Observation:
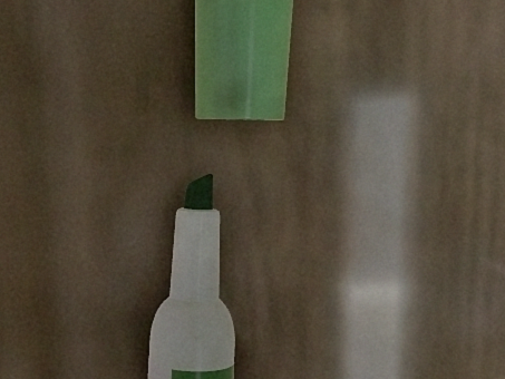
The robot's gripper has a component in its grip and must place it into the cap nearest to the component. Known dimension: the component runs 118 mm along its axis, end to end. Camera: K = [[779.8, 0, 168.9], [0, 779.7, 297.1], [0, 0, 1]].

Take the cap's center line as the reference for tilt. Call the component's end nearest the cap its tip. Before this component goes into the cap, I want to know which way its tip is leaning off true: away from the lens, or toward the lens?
Away from the lens
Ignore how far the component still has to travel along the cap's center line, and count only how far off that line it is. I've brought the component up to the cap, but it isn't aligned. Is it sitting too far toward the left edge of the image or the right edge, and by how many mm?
The left edge, 6.1 mm
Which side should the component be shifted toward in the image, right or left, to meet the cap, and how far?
Right, 6.1 mm
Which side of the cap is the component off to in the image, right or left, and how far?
Left, 6.1 mm
